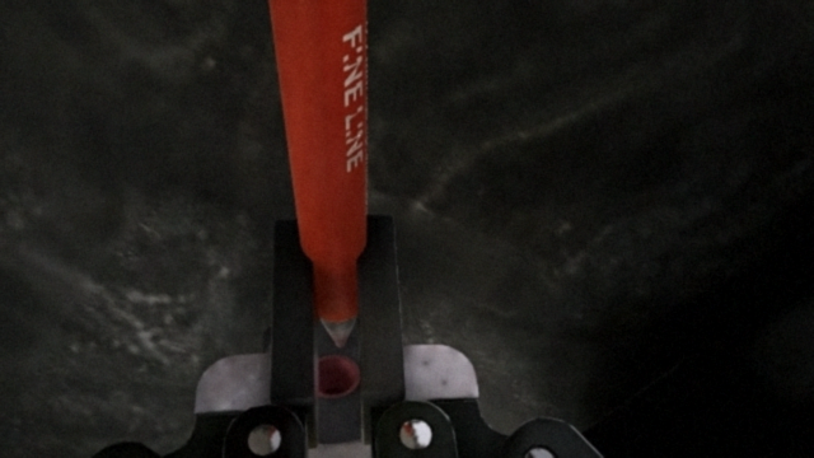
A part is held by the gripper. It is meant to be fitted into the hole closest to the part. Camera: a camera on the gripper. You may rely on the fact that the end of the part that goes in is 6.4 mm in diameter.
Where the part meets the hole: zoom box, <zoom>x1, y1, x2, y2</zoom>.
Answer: <zoom>240, 218, 480, 458</zoom>
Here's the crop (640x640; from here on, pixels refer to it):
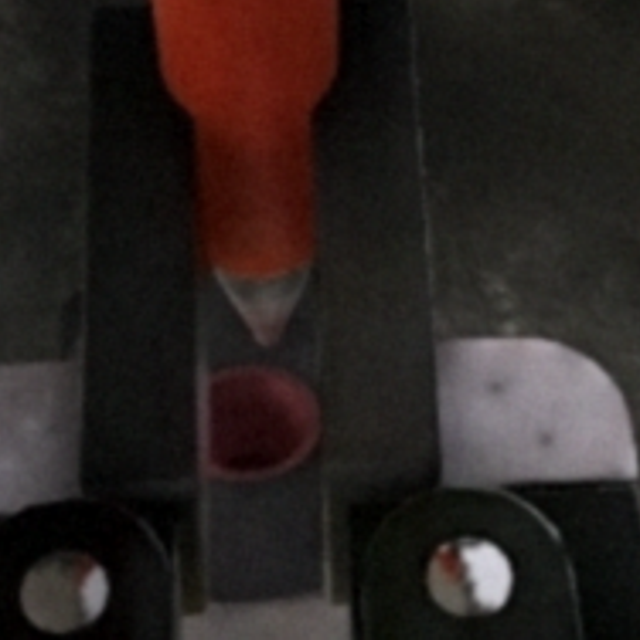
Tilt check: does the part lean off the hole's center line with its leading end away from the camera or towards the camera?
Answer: away
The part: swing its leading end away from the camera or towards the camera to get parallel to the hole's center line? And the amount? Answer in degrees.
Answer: 16 degrees towards
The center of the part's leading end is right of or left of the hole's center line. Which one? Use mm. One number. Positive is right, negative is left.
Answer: 2.1
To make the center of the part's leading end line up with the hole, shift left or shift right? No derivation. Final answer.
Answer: left
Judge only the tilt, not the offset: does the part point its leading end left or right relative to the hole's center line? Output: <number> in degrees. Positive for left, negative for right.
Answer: -1
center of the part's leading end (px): [268, 339]
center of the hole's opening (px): [248, 421]
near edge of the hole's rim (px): [250, 470]
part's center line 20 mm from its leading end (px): [260, 226]
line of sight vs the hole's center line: 40 degrees
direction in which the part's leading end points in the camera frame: [-0.04, 0.57, 0.82]
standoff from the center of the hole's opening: 10.6 mm
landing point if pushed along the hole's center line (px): [272, 419]
